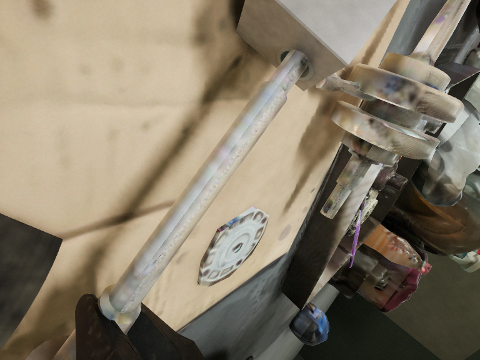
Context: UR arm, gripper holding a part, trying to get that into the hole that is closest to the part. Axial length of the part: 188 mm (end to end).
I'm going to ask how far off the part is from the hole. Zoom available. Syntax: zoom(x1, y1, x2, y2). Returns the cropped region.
zoom(180, 20, 380, 220)
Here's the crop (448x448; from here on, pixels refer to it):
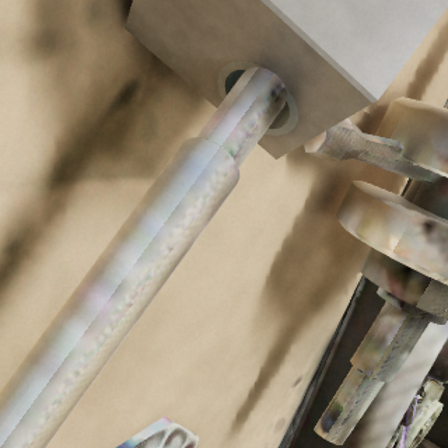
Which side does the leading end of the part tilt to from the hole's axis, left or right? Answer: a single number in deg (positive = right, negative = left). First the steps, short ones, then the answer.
Leading end at (263, 89)
50 mm back along its center line: (97, 320)
If it were straight, that would be at (93, 317)
The difference has a component of 4.9 px right
At about 5.76 px/mm, that's 4.9 / 5.76 = 0.9 mm
Its back end leans asin(0.9 / 50) = 1° that way, so its leading end points left
Answer: -1
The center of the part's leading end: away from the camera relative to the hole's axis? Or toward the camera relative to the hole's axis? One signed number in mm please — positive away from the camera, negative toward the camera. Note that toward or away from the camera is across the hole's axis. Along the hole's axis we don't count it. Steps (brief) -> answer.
Leading end at (263, 89), hole at (256, 100)
Gap along the axis ≈ 0.8 mm
Pushed straight in, it lands at (266, 85)
Its miss has a component of 18.2 px toward the camera
Scale that way ≈ 2.62 px/mm
Offset = 18.2 / 2.62 = 6.9 mm
Answer: -6.9
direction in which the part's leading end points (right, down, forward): [0.58, -0.81, 0.02]
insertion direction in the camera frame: [0.60, -0.80, 0.00]
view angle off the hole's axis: 65°
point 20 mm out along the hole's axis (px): (192, 186)
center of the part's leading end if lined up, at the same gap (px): (253, 104)
